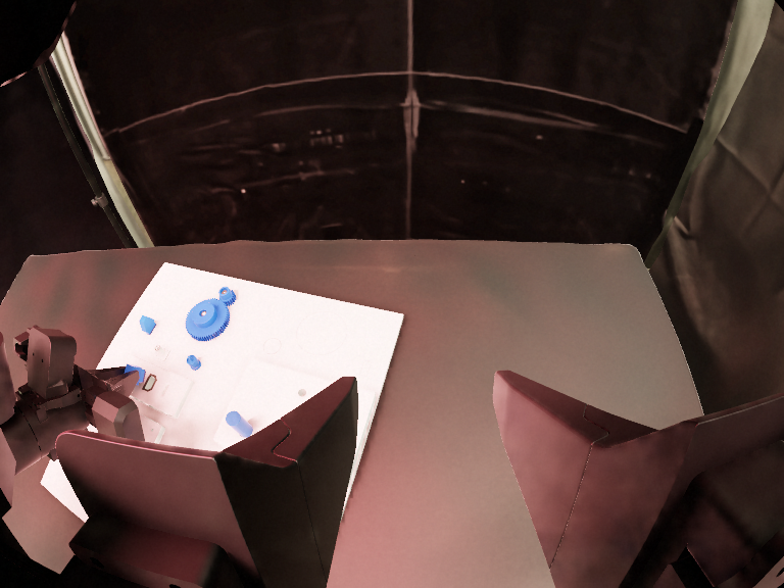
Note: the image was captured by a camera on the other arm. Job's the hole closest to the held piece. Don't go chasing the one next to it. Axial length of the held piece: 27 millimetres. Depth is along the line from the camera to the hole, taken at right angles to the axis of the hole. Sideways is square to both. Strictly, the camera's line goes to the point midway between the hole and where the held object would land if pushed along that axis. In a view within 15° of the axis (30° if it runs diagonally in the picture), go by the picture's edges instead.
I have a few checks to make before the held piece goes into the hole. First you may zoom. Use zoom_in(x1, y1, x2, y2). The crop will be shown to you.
zoom_in(80, 340, 190, 450)
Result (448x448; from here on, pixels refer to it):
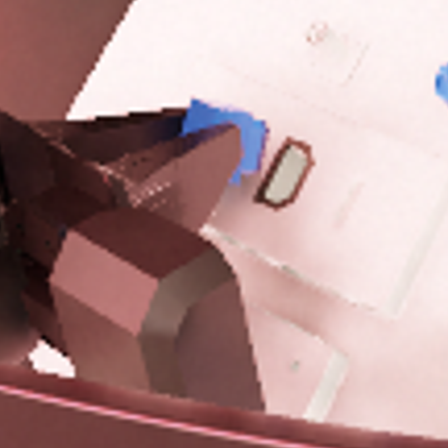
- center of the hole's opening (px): (286,174)
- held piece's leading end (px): (256,147)
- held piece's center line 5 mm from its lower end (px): (245,145)
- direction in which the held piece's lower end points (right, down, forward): [0.12, 0.27, 0.95]
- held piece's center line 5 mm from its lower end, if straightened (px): (247,139)
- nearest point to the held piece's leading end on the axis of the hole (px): (255,146)
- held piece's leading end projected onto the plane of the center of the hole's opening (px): (287,175)
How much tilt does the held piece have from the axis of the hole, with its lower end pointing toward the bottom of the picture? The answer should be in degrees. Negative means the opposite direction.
-22
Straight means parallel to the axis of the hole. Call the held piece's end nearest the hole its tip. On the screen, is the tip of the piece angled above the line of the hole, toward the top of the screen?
Yes
